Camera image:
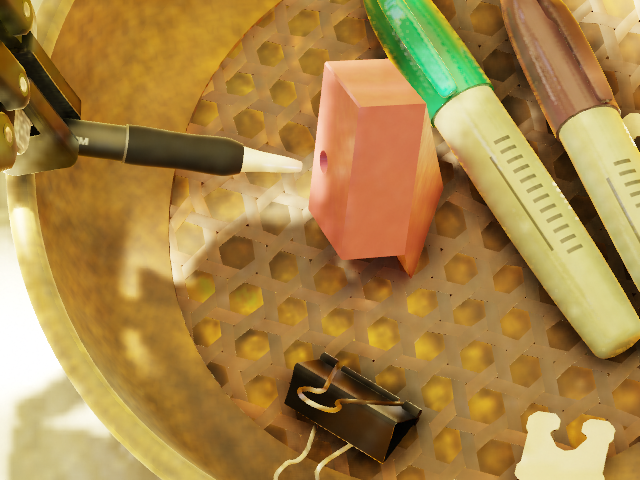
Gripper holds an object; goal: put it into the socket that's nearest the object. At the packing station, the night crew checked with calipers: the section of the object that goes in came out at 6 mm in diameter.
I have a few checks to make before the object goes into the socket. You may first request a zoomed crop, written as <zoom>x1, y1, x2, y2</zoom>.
<zoom>150, 80, 350, 280</zoom>
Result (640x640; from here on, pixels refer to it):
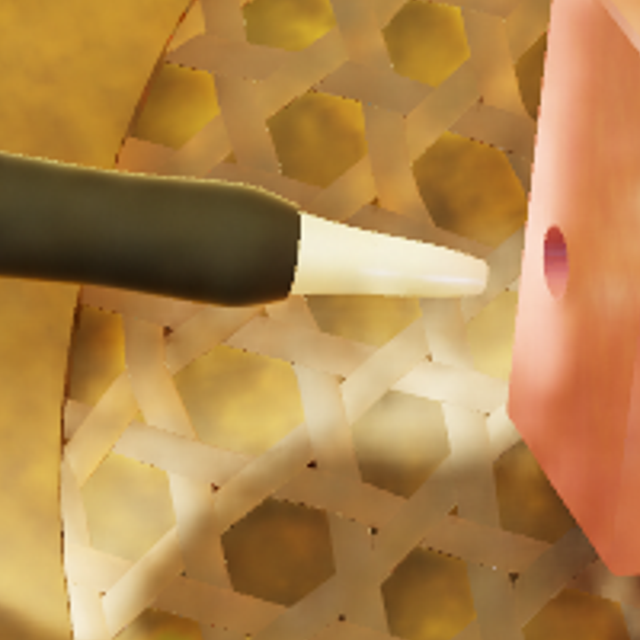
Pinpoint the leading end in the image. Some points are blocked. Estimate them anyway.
(484,278)
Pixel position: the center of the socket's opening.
(555,262)
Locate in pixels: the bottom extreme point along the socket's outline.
(557,300)
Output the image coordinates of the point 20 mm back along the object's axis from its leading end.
(260,249)
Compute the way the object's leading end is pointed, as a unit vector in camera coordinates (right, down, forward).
[0.97, 0.12, 0.22]
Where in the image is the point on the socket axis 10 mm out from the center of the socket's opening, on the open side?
(448,269)
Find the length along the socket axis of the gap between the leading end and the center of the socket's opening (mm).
7
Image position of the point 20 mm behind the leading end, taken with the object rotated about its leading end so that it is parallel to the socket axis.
(265,292)
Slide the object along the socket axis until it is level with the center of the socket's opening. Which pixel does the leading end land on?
(563,273)
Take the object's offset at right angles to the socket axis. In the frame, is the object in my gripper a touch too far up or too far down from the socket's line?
down
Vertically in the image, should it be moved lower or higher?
Higher
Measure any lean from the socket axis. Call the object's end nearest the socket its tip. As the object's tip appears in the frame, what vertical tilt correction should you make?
Tip tilted up
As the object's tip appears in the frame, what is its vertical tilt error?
Tip tilted down
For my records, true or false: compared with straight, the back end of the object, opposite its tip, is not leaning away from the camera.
False
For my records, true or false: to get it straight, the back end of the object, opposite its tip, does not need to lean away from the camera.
True
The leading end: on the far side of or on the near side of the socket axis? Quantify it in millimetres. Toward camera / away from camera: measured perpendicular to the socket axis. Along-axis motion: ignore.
2 mm to the near side
